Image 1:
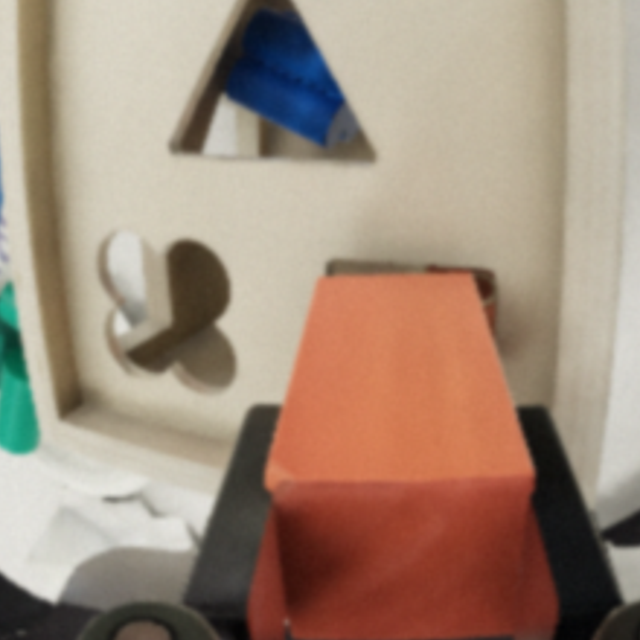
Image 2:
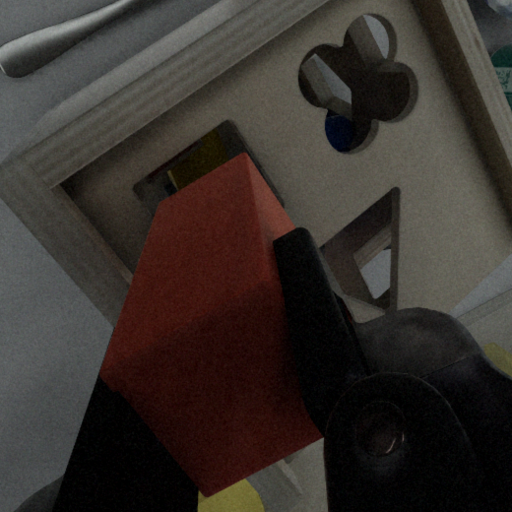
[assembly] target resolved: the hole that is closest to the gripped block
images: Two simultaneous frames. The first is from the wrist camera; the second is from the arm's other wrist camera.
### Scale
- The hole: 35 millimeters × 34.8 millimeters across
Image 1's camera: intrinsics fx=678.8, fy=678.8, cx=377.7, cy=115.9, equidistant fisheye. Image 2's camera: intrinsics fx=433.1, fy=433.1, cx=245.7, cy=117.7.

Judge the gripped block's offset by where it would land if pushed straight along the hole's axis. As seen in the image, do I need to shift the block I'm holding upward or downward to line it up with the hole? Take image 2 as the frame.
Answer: upward

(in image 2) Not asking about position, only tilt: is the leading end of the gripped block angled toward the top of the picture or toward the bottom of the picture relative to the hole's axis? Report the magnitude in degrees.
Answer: 6° up

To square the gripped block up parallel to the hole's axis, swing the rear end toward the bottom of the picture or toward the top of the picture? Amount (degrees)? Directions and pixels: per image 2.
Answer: 6° up

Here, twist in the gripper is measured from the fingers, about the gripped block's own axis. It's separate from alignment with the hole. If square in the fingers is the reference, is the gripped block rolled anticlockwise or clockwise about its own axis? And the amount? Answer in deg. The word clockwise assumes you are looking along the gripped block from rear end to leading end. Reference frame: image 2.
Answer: 2° anticlockwise

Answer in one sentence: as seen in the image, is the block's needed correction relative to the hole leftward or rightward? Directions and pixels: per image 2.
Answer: Its needed correction is leftward.

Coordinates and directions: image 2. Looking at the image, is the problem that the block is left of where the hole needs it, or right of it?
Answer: It's right of it.

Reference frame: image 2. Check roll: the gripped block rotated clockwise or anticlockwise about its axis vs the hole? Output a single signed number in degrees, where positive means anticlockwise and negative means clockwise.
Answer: 1

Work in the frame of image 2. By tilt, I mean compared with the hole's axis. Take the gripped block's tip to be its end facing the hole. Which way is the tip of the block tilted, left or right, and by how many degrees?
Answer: Right, 17 degrees

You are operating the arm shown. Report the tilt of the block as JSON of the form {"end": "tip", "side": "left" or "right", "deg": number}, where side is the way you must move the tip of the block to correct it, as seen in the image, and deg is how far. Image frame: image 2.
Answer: {"end": "tip", "side": "left", "deg": 17}
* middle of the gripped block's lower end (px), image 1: (396, 342)
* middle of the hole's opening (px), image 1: (408, 345)
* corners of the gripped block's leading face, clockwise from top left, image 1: (316, 274), (472, 269), (470, 401), (326, 406)
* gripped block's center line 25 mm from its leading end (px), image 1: (399, 413)
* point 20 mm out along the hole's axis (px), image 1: (378, 389)
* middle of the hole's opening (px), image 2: (213, 198)
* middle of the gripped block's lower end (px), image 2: (229, 216)
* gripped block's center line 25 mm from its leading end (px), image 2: (229, 266)
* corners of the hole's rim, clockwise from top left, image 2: (129, 188), (230, 116), (287, 206), (197, 277)
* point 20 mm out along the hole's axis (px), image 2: (234, 221)
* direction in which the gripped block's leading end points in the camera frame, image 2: [-0.05, -0.23, 0.97]
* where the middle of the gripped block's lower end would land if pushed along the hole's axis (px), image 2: (221, 208)
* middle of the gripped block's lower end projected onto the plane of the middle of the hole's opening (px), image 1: (407, 327)
